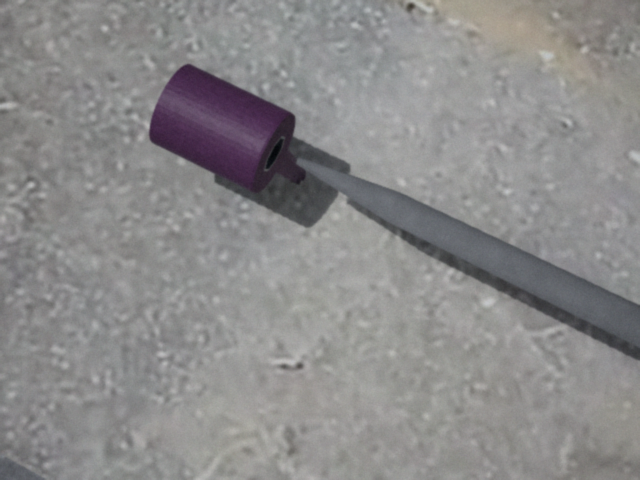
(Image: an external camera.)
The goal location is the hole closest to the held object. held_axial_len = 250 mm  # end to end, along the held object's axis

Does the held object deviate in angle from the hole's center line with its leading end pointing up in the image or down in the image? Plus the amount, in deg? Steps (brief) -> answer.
Leading end at [297, 160]
50 mm back along its center line: [489, 254]
If it were straight, that would be at [489, 253]
The difference has a component of 0.8 px down in the image
At about 4.37 px/mm, that's 0.8 / 4.37 = 0.2 mm
Its tail end leans asin(0.2 / 50) = 0° that way
Answer: 0°
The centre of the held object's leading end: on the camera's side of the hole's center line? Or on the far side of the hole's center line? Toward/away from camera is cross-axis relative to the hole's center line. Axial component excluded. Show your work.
Leading end at [297, 160], hole at [274, 153]
Gap along the axis ≈ 5.2 mm
Pushed straight in, it lands at [278, 151]
Its miss has a component of 2.4 px away from the camera
Scale that way ≈ 1.02 px/mm
Offset = 2.4 / 1.02 = 2.4 mm
Answer: far side
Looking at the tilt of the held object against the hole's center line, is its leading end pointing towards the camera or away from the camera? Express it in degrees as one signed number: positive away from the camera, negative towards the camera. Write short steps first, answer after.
If it were straight, the held object would be seen about 77° from end-on
It's seen about 77° from end-on
Its tail end leans 77 - 77 = 0°
Answer: 0
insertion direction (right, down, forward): [-0.88, -0.44, 0.18]
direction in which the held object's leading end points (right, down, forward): [-0.88, -0.44, 0.18]
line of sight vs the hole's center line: 76°
